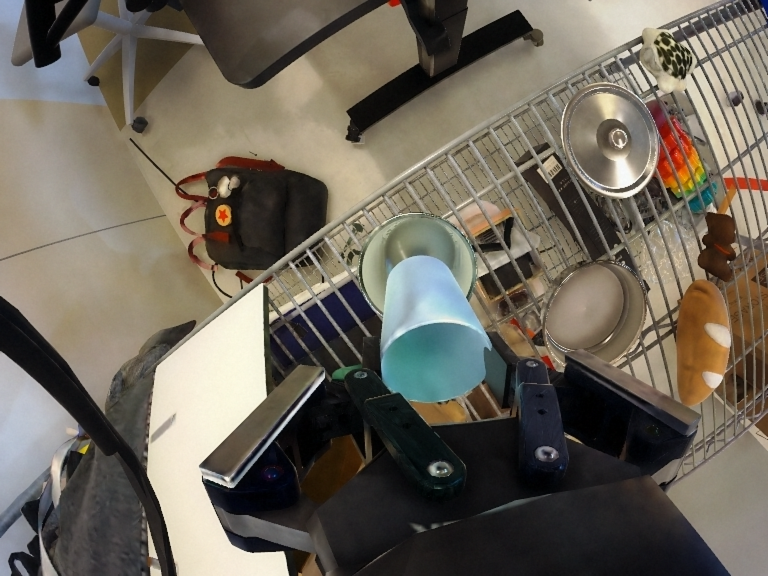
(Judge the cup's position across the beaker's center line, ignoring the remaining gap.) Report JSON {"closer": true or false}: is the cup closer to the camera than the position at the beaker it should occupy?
{"closer": false}

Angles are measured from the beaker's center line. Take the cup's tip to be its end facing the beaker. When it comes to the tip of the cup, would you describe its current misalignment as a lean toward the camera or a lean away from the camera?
Toward

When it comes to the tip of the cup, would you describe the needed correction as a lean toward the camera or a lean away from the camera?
Away

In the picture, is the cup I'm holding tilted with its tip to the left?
Yes

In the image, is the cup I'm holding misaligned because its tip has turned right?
No

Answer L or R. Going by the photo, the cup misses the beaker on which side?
R
